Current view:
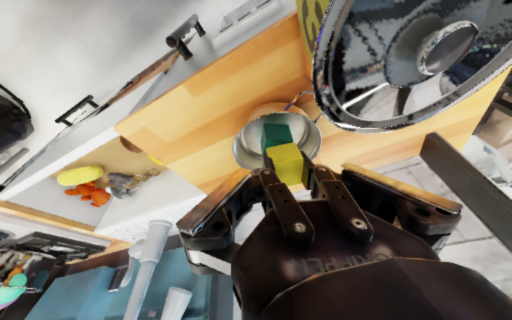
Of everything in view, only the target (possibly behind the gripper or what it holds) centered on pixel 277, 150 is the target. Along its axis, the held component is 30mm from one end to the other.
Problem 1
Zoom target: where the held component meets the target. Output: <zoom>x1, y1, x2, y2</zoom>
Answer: <zoom>230, 100, 330, 200</zoom>
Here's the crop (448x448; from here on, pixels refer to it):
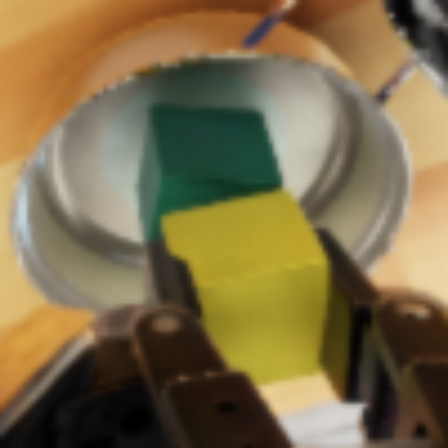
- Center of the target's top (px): (211, 225)
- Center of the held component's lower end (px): (232, 254)
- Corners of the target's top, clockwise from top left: (160, 177), (286, 183), (256, 268), (143, 264)
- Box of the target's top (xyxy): [143, 177, 286, 268]
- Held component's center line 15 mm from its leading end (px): (245, 291)
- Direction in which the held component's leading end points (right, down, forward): [-0.07, -0.56, 0.83]
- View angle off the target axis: 45.6 deg
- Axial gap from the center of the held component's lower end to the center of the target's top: 14 mm

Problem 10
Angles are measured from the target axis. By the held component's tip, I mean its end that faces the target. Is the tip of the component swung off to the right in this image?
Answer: No.

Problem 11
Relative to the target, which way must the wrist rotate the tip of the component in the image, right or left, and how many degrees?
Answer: Right, 3.8 degrees

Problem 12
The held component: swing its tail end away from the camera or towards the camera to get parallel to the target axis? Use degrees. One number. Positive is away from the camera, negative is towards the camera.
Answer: 13.2

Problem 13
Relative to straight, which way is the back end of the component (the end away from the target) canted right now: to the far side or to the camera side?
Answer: Camera side

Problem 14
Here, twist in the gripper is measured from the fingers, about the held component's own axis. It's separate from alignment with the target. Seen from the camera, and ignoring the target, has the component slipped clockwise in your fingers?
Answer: No

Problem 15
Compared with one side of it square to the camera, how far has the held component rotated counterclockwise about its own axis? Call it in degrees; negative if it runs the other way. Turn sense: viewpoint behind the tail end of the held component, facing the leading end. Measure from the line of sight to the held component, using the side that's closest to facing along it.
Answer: -8.7

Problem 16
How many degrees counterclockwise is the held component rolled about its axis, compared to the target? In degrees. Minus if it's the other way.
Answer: 17.5

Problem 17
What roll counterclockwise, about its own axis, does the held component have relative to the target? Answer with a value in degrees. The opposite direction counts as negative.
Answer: 17.5

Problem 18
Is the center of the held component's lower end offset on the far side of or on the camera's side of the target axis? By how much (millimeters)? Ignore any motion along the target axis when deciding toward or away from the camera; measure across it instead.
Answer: 3 mm to the camera's side

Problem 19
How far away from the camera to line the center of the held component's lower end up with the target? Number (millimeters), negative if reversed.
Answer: 3

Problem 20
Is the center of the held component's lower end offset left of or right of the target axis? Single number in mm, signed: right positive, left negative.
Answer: 3
